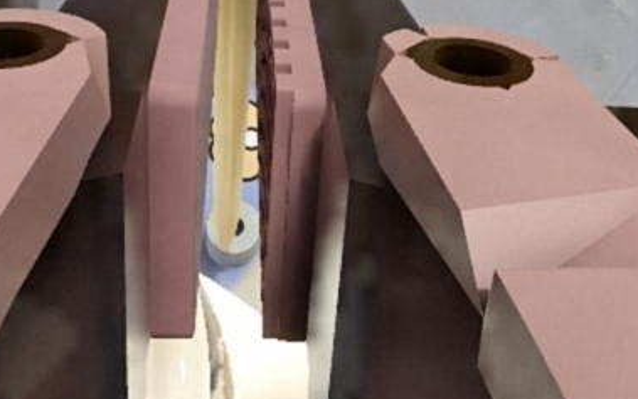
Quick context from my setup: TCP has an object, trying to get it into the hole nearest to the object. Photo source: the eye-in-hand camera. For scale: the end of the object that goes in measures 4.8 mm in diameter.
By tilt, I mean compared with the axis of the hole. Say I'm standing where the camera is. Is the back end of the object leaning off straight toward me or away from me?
Away
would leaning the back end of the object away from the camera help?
no
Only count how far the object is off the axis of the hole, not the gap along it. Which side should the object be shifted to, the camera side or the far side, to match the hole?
The far side, 7.1 mm.
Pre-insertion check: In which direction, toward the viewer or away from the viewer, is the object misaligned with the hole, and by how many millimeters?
Toward the viewer, 7.1 mm
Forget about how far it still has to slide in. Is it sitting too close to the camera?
Yes
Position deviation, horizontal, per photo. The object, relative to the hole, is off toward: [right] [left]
Left
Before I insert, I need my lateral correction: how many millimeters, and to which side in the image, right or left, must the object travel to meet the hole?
2.0 mm, right
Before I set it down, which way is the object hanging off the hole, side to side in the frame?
Left
